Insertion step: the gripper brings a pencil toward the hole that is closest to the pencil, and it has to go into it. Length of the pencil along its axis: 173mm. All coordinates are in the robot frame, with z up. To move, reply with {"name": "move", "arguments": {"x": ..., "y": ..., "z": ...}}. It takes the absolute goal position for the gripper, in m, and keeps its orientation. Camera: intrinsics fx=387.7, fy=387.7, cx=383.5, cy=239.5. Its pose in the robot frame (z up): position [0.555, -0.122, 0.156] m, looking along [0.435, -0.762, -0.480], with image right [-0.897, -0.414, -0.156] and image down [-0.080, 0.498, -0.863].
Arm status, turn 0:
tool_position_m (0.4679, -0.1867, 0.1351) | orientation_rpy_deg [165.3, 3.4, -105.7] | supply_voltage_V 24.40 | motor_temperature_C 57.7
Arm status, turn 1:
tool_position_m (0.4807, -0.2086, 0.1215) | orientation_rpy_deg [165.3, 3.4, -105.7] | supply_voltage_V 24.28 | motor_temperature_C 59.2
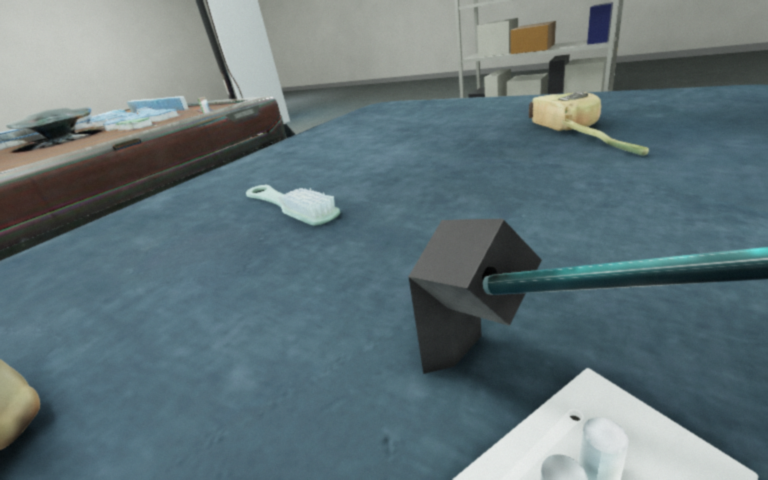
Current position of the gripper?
(0.4807, -0.2086, 0.1215)
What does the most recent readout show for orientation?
[165.3, 3.4, -105.7]
